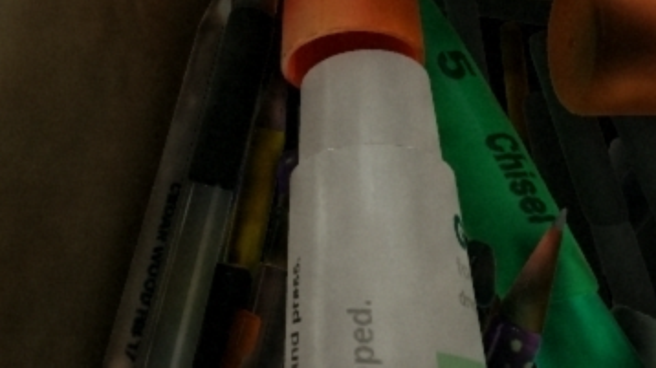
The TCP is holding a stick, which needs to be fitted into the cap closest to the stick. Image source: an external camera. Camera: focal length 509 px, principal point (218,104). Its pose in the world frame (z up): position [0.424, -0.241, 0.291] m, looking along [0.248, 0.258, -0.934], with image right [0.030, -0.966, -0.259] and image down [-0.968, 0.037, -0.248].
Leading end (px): (363,89)
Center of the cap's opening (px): (350,67)
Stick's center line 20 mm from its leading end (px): (369,186)
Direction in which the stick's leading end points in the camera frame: [0.10, -0.83, 0.55]
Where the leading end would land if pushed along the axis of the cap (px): (362,73)
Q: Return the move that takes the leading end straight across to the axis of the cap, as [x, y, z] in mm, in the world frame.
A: [0.5, 2.1, 2.2]
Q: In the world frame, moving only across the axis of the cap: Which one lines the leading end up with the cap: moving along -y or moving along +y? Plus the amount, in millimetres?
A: +y, 2 mm
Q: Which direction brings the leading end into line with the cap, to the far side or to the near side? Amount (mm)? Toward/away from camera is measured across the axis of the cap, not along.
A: Near side, 2 mm
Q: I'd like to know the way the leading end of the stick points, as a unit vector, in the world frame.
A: [0.94, 0.01, -0.33]
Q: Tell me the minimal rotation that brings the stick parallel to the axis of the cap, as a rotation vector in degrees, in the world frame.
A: [0, -7, -1]
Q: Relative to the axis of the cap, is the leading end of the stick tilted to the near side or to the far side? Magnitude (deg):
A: Far side, 7°
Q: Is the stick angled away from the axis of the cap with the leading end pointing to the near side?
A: No
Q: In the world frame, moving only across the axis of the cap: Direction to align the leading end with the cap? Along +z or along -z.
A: +z
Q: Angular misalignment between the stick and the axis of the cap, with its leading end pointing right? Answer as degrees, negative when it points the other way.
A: -1
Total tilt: 7°
